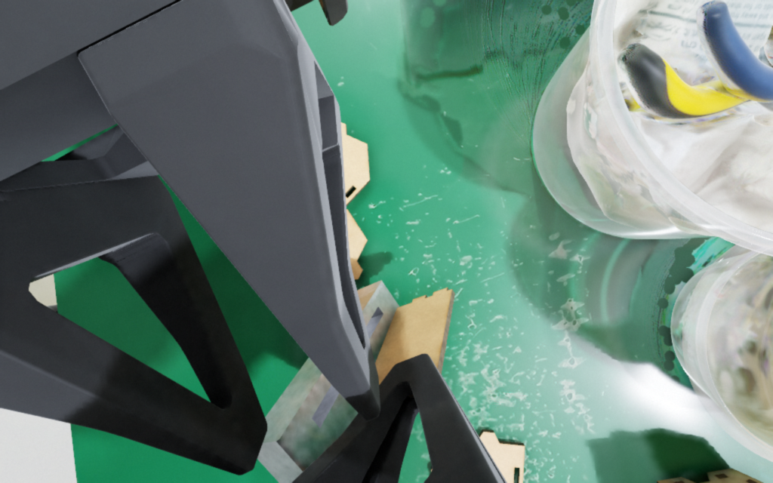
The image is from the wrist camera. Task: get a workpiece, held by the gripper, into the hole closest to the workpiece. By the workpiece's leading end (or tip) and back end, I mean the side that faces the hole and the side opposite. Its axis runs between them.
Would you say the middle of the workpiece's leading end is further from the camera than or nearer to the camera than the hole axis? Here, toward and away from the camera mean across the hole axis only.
Further

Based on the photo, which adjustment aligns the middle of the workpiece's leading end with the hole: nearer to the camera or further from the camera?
Nearer

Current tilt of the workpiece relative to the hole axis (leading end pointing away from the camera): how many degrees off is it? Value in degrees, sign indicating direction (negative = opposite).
-4

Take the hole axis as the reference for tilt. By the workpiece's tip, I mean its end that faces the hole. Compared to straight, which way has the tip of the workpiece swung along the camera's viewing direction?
Toward the camera

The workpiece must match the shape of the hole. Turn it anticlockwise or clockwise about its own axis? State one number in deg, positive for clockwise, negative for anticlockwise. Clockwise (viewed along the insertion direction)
+2

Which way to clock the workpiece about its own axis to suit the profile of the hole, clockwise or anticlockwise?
Clockwise

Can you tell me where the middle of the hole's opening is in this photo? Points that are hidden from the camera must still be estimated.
(354, 356)

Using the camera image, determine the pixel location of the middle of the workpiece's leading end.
(384, 347)

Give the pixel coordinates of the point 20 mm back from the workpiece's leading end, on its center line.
(422, 336)

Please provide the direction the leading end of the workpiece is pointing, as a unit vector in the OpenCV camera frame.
[-0.81, 0.37, 0.45]

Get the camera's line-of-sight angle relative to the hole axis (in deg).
48°

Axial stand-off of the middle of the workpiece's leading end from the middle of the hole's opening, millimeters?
2.2 mm

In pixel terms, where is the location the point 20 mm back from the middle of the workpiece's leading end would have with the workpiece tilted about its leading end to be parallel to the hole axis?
(421, 336)

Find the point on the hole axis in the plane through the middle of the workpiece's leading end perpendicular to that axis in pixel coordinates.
(358, 354)

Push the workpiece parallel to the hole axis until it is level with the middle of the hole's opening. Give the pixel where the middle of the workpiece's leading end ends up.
(380, 348)
